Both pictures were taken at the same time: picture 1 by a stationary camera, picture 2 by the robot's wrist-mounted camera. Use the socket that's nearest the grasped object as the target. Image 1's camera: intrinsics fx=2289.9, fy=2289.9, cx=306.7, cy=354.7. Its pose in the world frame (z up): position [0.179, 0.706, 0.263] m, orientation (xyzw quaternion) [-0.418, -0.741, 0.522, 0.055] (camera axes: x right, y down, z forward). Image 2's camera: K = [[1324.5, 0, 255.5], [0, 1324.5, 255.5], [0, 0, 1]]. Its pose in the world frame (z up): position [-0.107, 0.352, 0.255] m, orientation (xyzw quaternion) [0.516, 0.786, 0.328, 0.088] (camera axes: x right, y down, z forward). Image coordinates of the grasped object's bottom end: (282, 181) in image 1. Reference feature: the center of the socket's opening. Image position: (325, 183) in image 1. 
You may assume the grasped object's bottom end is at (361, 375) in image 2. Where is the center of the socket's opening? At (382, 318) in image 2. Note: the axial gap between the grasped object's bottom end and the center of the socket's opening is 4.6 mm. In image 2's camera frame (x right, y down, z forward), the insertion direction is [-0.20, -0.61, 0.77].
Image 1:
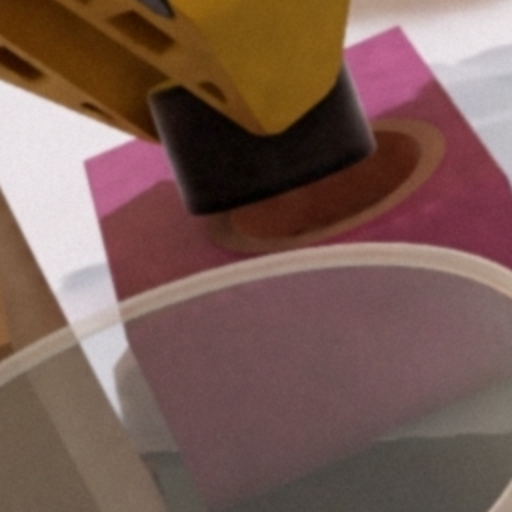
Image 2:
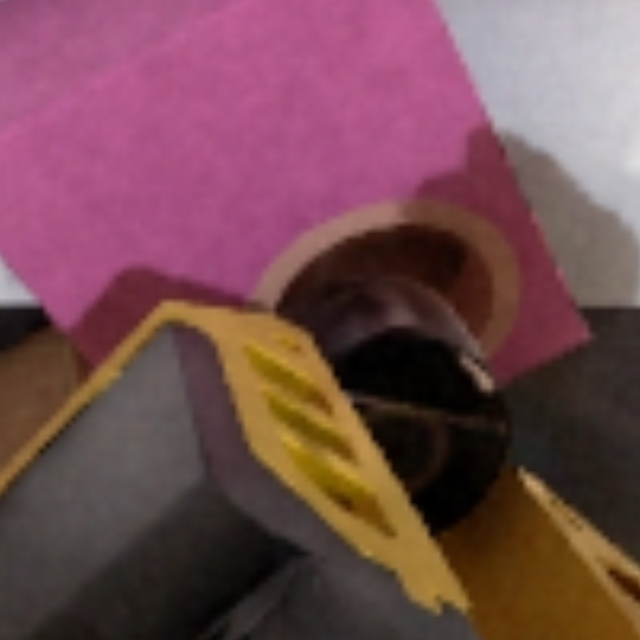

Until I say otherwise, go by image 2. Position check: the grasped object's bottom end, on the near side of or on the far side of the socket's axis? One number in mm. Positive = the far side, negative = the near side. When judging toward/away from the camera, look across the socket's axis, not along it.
4
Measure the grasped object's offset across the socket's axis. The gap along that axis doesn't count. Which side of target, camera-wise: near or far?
Far.
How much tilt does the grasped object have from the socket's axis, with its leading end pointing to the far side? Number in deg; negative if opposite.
16
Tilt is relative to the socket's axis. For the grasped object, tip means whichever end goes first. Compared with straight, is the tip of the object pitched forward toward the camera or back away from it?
The tip is pitched back away from the camera.
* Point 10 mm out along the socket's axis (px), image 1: (302, 127)
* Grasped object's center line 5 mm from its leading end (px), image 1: (271, 150)
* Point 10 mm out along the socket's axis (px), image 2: (403, 367)
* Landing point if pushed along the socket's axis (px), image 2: (353, 352)
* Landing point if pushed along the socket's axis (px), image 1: (292, 206)
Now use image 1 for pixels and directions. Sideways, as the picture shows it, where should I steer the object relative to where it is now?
Further right
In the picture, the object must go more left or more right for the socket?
More right
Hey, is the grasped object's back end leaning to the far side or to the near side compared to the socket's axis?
Far side
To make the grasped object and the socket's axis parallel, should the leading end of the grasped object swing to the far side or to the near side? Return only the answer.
Far side
